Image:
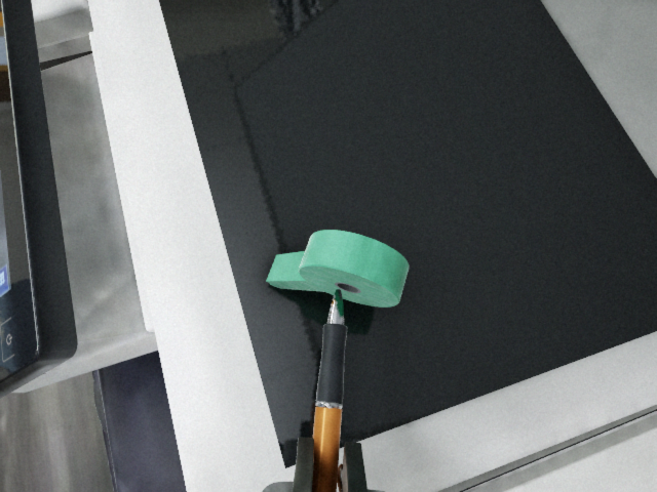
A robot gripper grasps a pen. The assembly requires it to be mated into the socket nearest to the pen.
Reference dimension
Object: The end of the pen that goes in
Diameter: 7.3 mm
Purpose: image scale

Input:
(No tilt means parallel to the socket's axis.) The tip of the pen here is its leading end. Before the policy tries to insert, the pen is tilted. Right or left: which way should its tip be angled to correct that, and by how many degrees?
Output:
Right, 13 degrees

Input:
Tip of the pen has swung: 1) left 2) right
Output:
1

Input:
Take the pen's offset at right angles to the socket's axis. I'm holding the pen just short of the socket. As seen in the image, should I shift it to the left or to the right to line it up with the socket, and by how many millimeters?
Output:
To the right, 4.1 mm

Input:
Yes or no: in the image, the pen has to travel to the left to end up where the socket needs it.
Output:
No

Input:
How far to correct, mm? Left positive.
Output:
-4.1 mm
